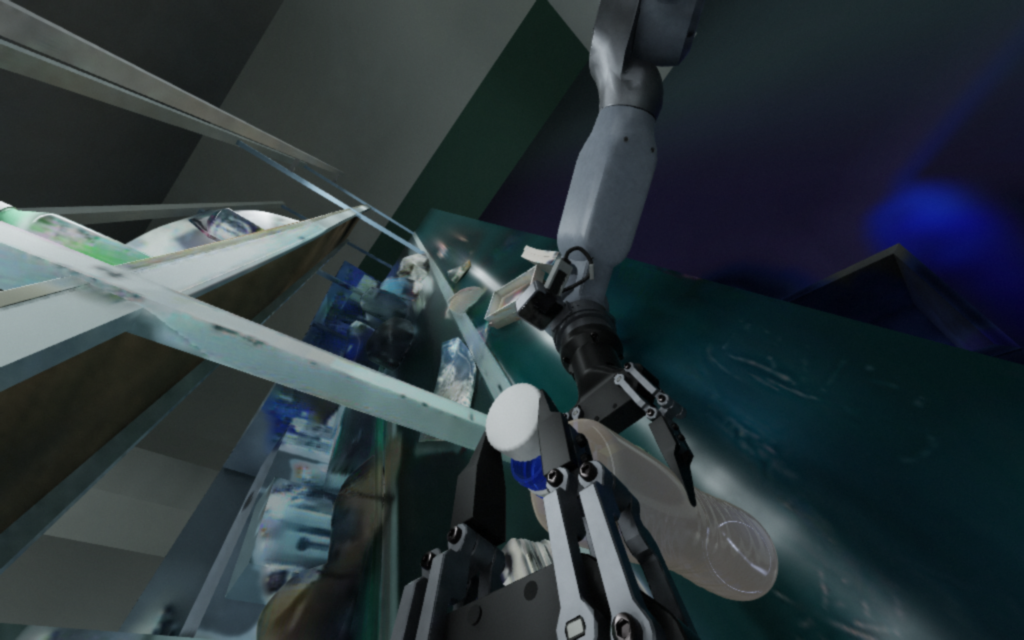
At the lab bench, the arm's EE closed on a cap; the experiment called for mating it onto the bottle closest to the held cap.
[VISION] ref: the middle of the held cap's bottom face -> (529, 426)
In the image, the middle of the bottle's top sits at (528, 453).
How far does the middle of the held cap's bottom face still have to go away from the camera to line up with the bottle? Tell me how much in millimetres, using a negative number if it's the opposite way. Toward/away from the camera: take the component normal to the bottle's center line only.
2
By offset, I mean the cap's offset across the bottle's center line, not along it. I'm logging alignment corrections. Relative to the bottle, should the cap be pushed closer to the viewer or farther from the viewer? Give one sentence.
It should be pushed farther from the viewer.
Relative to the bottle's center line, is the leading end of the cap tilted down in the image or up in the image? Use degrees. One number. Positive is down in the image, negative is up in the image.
4.3
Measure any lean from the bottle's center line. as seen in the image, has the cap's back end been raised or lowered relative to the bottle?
it's been raised.
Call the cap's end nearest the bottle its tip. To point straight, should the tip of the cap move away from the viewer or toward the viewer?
toward
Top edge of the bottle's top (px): (540, 426)
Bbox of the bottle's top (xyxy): [510, 426, 548, 483]
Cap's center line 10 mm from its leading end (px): (518, 418)
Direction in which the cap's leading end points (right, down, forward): [0.61, 0.56, 0.57]
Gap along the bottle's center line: 8 mm
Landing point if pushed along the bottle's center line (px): (540, 432)
